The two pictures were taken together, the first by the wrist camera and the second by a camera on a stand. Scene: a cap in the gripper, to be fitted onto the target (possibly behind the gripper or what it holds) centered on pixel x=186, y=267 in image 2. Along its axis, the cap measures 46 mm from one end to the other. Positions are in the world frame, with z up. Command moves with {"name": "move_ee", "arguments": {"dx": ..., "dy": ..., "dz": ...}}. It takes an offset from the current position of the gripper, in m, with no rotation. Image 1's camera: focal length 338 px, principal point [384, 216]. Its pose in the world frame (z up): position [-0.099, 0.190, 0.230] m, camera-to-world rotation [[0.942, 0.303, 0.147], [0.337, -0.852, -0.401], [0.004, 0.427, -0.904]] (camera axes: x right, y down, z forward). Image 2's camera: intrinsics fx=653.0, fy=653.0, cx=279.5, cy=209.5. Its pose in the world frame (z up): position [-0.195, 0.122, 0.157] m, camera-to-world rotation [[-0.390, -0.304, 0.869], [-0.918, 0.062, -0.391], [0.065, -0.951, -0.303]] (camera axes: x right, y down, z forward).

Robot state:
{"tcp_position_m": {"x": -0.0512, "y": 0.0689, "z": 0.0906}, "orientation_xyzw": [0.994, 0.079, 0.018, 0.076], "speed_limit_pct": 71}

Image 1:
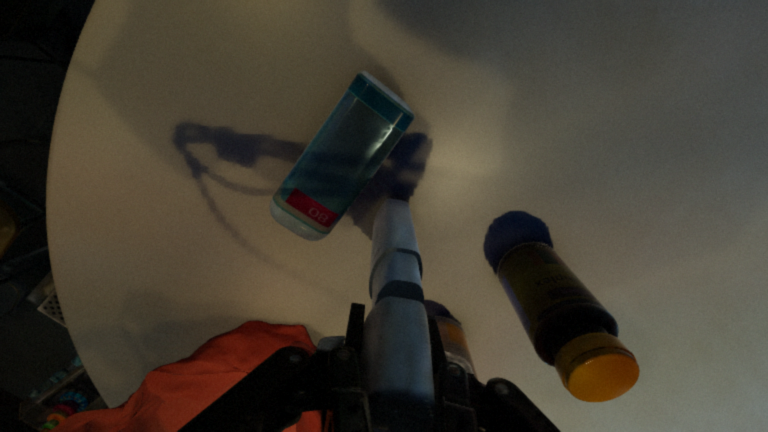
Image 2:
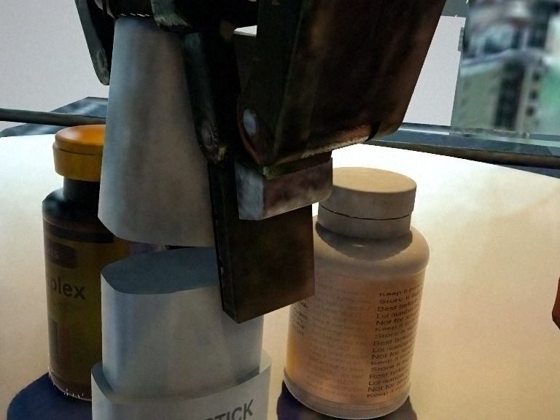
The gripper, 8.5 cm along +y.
{"name": "move_ee", "arguments": {"dx": 0.0000, "dy": 0.0850, "dz": 0.0000}}

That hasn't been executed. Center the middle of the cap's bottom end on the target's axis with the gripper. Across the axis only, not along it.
{"name": "move_ee", "arguments": {"dx": 0.0013, "dy": 0.0022, "dz": 0.0000}}
